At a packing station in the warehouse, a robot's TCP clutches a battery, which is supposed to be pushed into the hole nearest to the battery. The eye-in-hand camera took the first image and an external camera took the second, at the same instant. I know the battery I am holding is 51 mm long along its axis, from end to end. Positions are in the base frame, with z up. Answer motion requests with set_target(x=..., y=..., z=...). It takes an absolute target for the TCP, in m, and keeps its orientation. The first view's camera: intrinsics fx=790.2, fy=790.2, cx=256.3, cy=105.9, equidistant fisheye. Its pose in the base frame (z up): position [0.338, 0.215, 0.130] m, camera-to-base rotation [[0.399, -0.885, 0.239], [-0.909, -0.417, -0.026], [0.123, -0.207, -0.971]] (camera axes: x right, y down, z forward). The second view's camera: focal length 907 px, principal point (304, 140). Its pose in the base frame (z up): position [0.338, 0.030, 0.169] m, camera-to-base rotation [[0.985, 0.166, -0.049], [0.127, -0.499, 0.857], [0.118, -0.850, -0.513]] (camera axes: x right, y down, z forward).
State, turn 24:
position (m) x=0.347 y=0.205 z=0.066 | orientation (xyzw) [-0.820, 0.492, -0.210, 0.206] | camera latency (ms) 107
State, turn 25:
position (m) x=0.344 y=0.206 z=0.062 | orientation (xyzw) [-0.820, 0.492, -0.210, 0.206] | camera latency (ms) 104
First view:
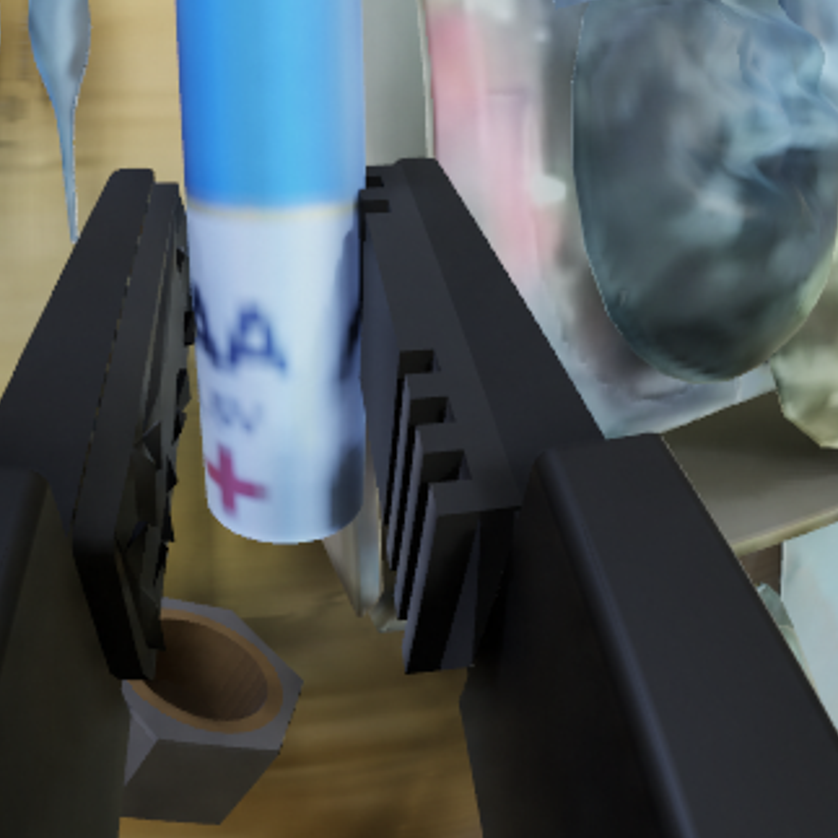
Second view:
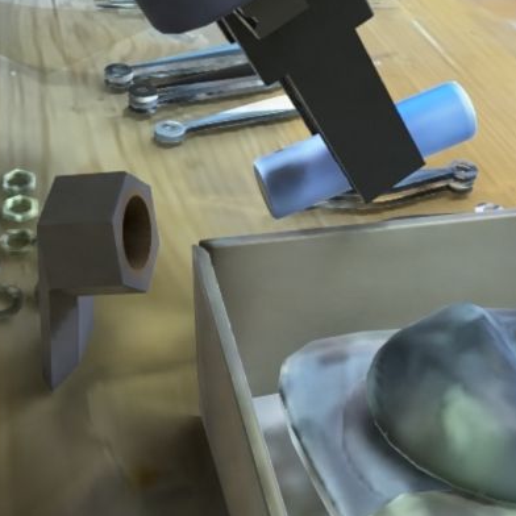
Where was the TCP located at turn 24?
x=0.347 y=0.205 z=0.066
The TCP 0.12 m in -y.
set_target(x=0.344, y=0.086, z=0.062)
